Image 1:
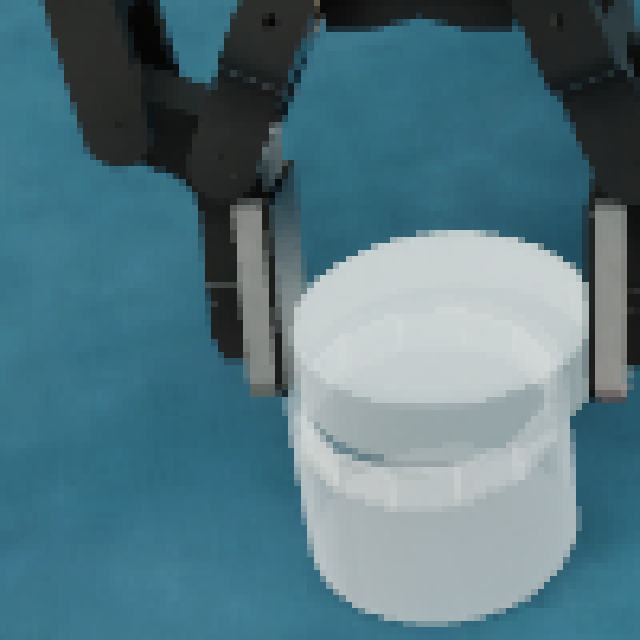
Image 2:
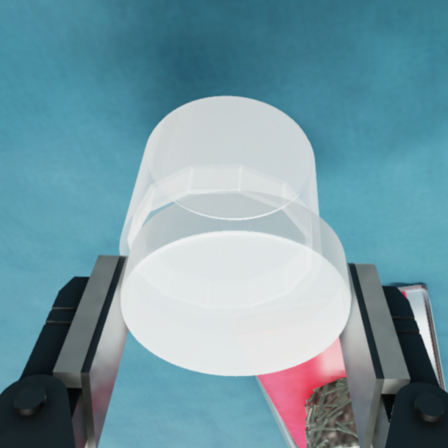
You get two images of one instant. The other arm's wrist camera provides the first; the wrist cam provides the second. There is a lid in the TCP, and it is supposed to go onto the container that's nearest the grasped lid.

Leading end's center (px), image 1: (447, 369)
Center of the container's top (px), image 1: (426, 389)
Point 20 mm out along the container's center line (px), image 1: (415, 301)
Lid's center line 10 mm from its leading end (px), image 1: (443, 324)
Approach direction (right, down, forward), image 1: [-0.01, 0.71, 0.70]
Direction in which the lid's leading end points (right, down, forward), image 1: [-0.03, 0.75, 0.66]
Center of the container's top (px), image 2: (222, 254)
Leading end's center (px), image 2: (238, 271)
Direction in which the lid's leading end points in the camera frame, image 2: [-0.02, -0.57, 0.82]
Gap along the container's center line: 4.8 mm
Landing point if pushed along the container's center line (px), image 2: (239, 256)
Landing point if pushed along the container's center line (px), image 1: (449, 389)

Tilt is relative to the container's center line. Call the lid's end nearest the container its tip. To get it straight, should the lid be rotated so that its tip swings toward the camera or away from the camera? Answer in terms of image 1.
Away from the camera

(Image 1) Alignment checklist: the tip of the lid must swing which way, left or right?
right

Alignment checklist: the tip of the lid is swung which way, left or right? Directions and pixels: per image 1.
left

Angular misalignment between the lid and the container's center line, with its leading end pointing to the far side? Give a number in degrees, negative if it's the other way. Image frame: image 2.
3

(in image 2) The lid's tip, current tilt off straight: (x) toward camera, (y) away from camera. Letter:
y
